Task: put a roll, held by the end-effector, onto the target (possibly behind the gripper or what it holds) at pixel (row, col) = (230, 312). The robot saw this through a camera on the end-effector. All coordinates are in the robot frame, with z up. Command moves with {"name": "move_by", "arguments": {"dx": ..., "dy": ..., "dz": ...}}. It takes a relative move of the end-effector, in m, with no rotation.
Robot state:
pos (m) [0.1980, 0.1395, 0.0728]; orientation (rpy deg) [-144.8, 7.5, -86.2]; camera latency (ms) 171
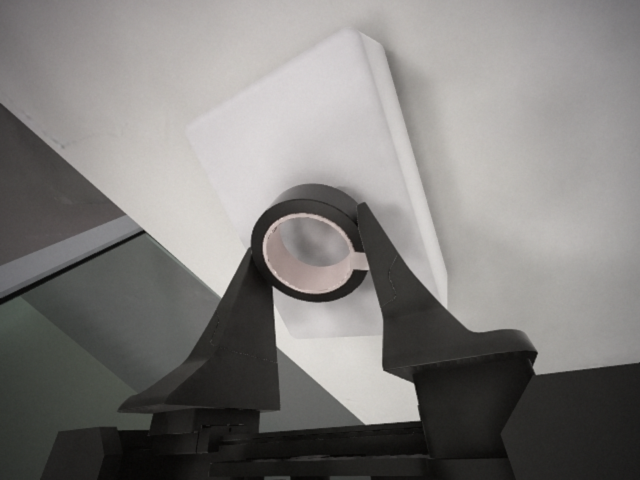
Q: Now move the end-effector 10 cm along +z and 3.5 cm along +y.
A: {"name": "move_by", "arguments": {"dx": 0.0000, "dy": 0.0350, "dz": 0.1000}}
